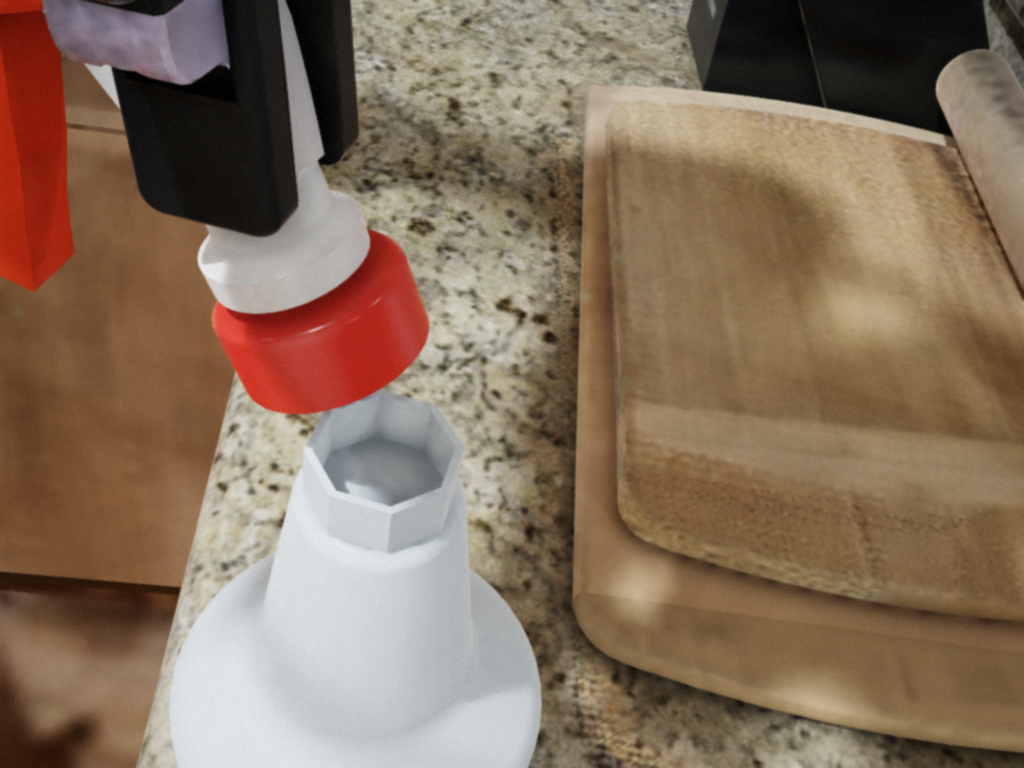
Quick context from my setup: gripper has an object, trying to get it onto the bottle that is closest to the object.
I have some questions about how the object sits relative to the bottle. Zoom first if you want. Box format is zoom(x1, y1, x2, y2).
zoom(140, 220, 580, 660)
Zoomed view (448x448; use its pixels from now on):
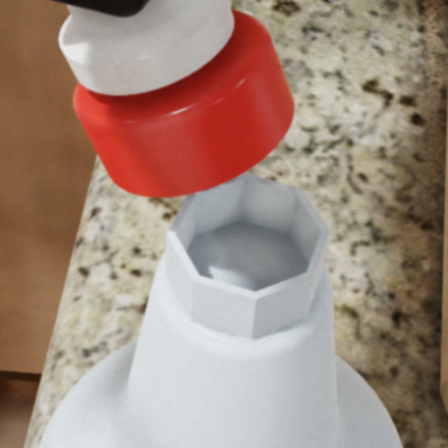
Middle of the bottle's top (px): (249, 232)
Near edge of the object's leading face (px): (186, 194)
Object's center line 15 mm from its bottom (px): (167, 57)
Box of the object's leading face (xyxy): [105, 71, 294, 197]
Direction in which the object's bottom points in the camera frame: [0.24, 0.75, 0.61]
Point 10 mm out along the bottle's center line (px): (253, 193)
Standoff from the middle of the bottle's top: 12.6 mm
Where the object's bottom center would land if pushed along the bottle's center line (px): (197, 181)
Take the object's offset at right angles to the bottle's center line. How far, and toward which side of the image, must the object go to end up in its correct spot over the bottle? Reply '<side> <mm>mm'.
right 9.6mm
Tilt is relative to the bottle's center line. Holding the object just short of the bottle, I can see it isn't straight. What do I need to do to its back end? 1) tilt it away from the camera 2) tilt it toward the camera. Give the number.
2
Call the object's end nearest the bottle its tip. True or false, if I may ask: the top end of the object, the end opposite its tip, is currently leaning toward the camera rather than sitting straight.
False
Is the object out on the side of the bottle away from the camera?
Yes
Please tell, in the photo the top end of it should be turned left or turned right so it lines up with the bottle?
right
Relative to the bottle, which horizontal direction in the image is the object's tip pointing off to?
Right
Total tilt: 24 degrees
